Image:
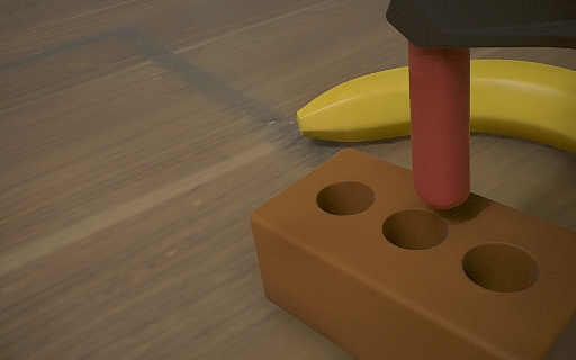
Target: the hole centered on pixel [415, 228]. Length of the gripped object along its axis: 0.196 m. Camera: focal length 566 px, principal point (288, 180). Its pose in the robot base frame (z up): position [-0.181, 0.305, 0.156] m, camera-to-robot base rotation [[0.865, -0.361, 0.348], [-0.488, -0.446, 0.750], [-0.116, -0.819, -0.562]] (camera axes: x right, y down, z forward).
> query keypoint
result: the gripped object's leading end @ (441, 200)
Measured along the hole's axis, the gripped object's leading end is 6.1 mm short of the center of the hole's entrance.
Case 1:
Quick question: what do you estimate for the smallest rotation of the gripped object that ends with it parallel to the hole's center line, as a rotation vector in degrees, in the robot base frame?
[-1, 0, 0]
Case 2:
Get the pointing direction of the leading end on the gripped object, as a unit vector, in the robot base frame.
[0.00, 0.02, -1.00]
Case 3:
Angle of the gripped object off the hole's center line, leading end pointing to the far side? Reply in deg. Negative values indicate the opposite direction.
1
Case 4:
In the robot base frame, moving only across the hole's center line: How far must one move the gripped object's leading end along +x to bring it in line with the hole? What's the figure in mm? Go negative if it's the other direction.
-10
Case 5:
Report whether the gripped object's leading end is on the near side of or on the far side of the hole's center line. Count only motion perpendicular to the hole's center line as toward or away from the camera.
far side
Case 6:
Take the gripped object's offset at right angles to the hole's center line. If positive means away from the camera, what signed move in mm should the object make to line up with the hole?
-6 mm
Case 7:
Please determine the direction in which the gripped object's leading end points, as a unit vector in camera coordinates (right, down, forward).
[0.11, 0.81, 0.58]
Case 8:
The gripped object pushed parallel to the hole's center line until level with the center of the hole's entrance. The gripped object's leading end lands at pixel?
(440, 216)
